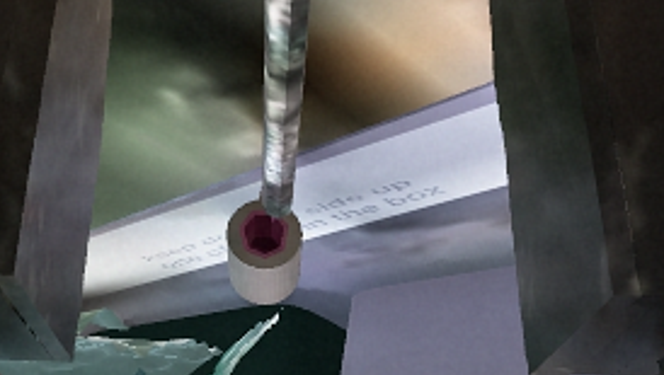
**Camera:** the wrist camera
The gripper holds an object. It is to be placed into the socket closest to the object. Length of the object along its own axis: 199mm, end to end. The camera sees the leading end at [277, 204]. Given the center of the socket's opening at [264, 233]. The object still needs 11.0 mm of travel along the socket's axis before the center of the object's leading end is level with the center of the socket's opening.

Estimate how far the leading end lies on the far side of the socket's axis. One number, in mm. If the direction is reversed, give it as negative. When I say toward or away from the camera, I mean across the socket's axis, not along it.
1.6
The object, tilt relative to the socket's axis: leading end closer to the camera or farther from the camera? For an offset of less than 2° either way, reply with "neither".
neither
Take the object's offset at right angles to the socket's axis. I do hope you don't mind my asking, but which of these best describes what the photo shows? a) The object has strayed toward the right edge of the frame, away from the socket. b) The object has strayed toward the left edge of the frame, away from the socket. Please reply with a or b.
a
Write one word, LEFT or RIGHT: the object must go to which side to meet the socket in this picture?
LEFT
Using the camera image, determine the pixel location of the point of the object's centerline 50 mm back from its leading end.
[284, 71]
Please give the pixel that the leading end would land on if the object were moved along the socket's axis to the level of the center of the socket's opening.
[276, 226]
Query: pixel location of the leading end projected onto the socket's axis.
[264, 211]
